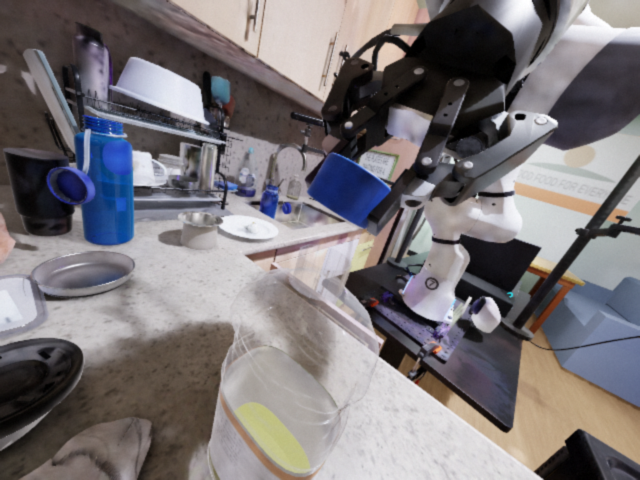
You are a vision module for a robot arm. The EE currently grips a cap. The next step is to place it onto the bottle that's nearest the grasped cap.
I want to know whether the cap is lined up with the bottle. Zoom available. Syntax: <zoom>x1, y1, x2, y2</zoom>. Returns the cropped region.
<zoom>230, 130, 420, 320</zoom>
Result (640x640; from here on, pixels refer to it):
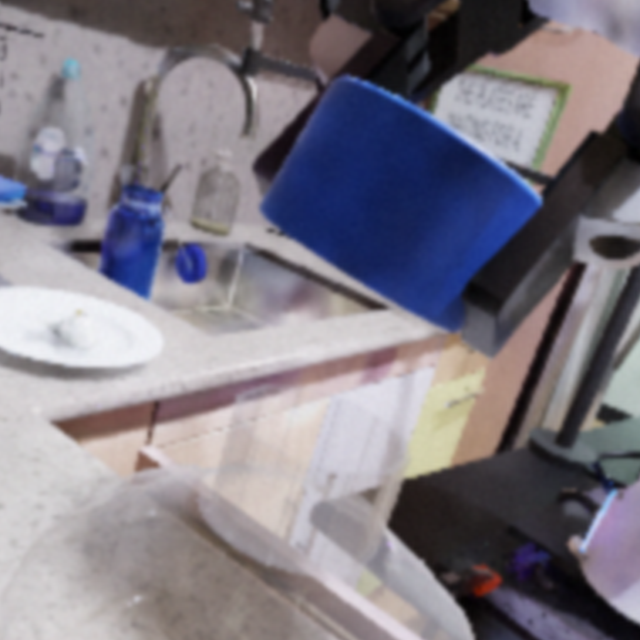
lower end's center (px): (357, 272)
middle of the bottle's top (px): (322, 426)
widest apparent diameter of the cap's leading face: 237 px
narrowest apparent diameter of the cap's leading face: 15 px
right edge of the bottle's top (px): (411, 454)
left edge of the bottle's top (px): (234, 398)
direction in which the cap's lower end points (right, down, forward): [-0.52, 0.83, 0.21]
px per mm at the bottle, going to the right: 5.1
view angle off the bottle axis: 66°
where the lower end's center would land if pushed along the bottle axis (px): (309, 427)
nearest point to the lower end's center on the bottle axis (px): (370, 274)
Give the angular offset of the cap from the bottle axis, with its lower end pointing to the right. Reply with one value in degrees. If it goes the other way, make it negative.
-15
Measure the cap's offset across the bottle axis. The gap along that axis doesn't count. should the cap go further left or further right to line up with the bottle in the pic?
further right
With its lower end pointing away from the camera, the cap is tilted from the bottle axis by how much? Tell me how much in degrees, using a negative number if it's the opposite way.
-8
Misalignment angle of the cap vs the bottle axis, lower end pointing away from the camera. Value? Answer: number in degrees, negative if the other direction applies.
-8
